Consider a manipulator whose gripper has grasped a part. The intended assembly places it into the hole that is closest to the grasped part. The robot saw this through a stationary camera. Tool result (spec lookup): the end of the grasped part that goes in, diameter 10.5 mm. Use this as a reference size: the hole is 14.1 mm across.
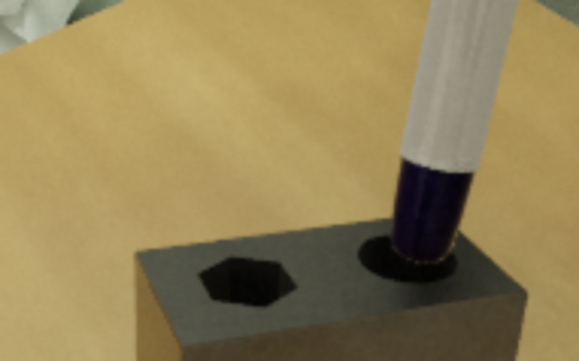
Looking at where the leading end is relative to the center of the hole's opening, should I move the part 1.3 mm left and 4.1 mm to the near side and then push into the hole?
No. That move goes the wrong way. Tilt the part's tail end 5° left and 7° to the near side, pivoting on its leading end. Move the part 1.3 mm left and 4.1 mm to the far side. Then push it straight in.
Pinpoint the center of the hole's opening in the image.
[407, 257]
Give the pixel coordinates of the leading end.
[417, 258]
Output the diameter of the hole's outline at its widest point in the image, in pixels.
101
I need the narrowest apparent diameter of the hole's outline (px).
47
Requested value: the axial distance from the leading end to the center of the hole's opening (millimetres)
2.4
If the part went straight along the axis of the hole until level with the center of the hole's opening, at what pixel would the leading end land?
[415, 273]
